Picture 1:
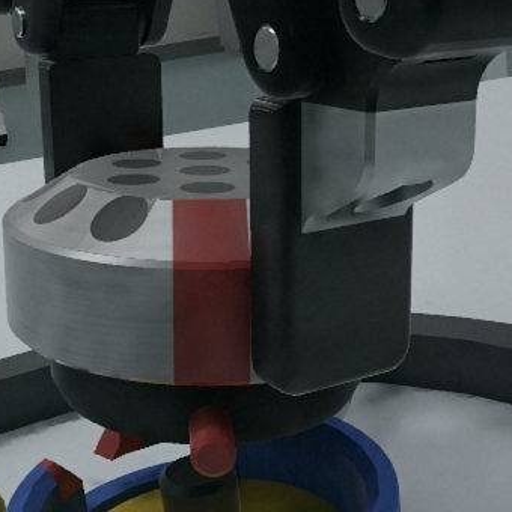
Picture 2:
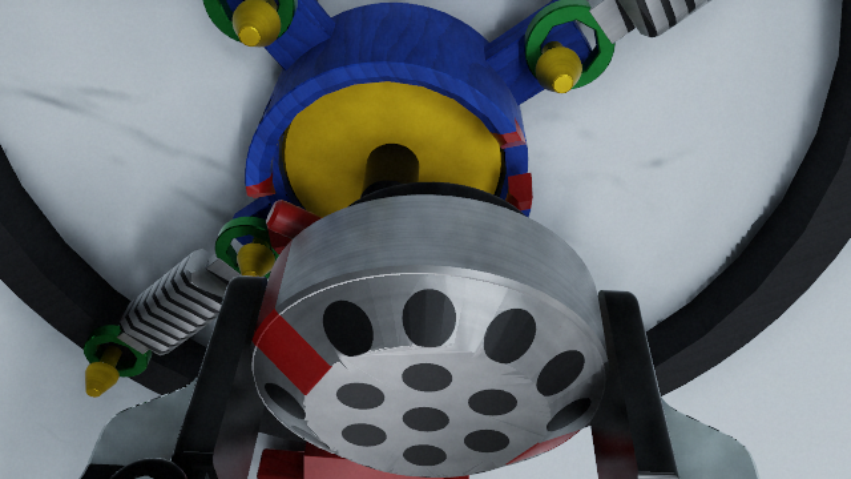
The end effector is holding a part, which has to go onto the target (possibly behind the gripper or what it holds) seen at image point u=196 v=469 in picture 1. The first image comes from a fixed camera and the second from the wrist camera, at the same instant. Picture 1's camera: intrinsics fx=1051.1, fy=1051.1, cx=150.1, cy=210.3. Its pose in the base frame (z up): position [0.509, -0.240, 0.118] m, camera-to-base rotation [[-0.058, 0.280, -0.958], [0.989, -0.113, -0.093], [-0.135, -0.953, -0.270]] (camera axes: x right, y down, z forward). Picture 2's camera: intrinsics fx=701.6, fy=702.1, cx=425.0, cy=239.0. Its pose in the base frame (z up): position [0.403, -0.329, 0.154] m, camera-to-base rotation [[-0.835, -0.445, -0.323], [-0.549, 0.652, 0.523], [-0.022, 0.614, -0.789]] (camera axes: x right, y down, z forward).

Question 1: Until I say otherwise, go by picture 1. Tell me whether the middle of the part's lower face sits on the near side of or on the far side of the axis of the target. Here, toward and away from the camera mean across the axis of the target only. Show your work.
Picture 1: leading end at (205, 381), target at (196, 469)
Picture 2: leading end at (433, 267), target at (388, 207)
Let g be the gap along the axis, d the offset away from picture 1's camera, and s the offset to the right in picture 1
s ≈ 3.4 mm
In picture 1 it looks 13.5 mm out along the axis: 0.87 g + 0.5 d - 0.01 s = 13.5
In picture 2 it looks 10.6 mm across the axis (right is positive): 0.93 d - 0.37 s = 10.6
Solving: g = 8.2 mm, d = 12.8 mm
Answer: far side

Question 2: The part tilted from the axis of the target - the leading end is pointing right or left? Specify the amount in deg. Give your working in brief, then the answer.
Leading end at (205, 381)
30 mm back along its center line: (205, 202)
If it were straight, that would be at (182, 205)
The difference has a component of 23.0 px right
At about 6.43 px/mm, that's 23.0 / 6.43 = 3.6 mm
Its back end leans asin(3.6 / 30) = 7° that way, so its leading end points left
Answer: 7° left

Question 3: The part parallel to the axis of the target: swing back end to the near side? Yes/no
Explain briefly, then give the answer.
If it were straight, the part would be seen about 65° from end-on
It's seen about 67° from end-on
Its back end leans 67 - 65 = 2° to the far side, so its leading end points to the near side
Answer: yes

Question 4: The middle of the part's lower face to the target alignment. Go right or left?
left
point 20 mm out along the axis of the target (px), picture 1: (179, 349)
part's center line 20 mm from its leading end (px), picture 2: (429, 347)
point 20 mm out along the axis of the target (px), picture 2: (381, 270)
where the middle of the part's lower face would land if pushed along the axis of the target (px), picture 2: (434, 243)
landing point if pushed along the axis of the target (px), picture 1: (211, 427)
